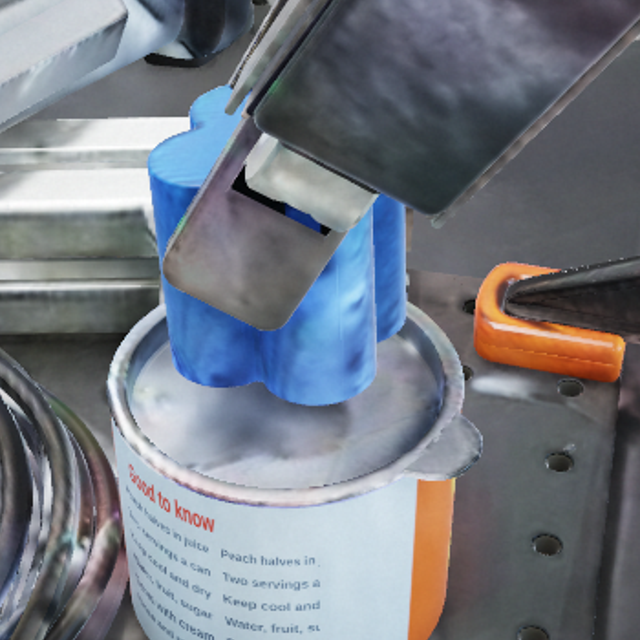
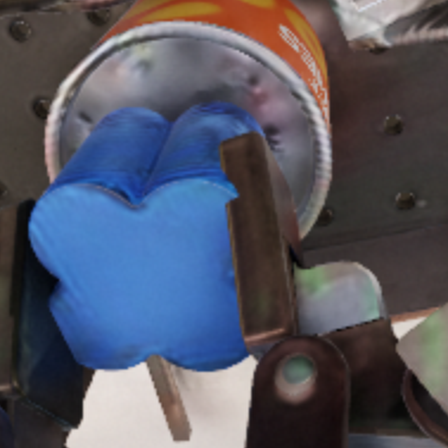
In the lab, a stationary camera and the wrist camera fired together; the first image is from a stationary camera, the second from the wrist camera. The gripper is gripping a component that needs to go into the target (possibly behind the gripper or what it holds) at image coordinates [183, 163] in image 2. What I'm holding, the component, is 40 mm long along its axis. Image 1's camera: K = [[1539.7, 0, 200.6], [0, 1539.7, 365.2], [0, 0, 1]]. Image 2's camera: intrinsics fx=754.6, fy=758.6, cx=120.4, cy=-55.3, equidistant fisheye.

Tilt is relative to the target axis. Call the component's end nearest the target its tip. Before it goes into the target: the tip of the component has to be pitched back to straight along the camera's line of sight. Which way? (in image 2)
Toward the lens
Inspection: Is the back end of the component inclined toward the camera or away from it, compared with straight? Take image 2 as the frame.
The back end is inclined 5° toward the camera.
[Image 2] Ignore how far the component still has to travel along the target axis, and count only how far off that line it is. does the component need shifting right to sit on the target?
no
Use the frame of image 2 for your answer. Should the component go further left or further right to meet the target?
left
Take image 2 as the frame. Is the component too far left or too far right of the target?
right
